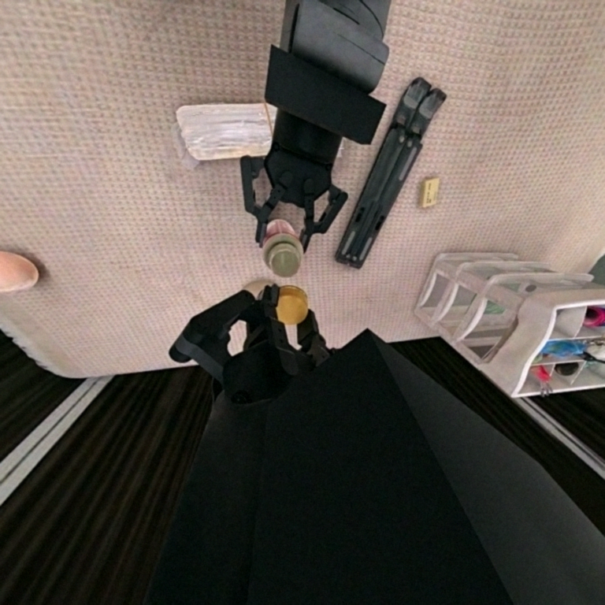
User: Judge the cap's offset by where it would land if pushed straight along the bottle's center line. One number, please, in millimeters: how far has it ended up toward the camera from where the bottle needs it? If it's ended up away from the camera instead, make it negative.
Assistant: -30.9 mm
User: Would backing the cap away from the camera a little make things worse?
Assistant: Yes
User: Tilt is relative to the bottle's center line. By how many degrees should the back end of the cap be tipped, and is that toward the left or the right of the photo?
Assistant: 9.8°, toward the right.
